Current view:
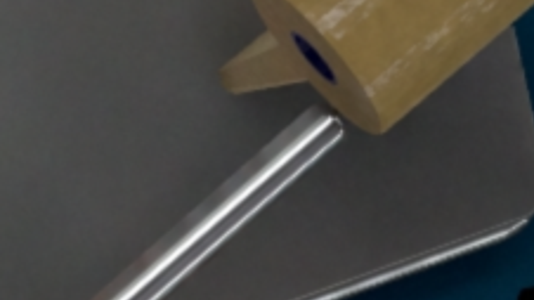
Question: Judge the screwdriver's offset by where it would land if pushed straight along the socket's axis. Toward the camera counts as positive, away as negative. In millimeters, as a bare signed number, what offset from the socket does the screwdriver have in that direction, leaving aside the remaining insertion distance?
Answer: -1.7
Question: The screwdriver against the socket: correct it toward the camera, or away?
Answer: toward the camera
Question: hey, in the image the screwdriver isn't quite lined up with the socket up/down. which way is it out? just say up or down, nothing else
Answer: down
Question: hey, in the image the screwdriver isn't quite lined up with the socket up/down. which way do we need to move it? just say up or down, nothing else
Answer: up
